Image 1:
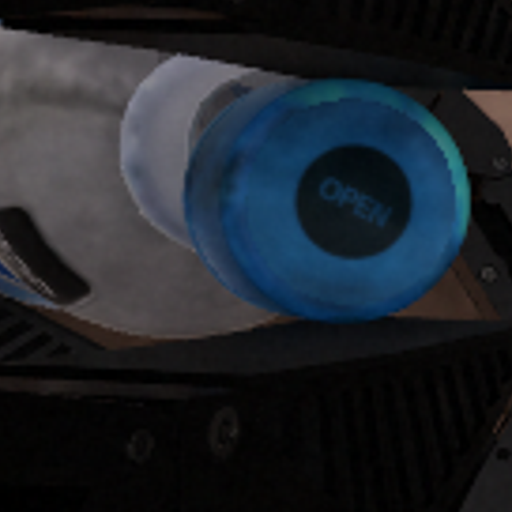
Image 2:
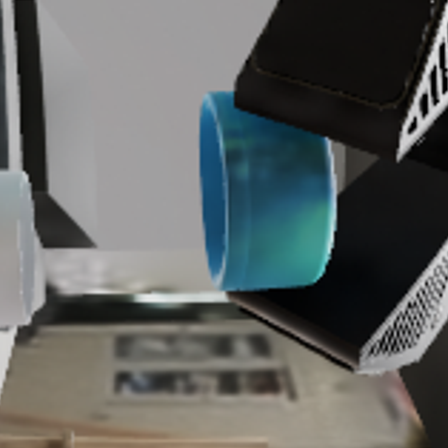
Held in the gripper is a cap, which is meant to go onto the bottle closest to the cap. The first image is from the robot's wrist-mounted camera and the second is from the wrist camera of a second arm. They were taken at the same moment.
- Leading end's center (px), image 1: (310, 198)
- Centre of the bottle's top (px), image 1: (273, 150)
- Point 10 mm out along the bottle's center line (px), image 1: (295, 149)
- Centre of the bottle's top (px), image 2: (28, 248)
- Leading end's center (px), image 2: (212, 191)
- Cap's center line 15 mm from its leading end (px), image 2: (300, 187)
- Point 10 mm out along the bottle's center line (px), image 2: (89, 246)
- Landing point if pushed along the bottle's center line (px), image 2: (26, 197)
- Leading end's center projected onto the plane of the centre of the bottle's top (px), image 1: (239, 195)
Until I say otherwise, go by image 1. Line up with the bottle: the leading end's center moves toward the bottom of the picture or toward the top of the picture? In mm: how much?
Up, 6.7 mm
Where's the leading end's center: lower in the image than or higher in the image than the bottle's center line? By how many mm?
Lower, 6.7 mm
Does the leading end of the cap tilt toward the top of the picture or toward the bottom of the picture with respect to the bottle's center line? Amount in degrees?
Up, 0.9 deg
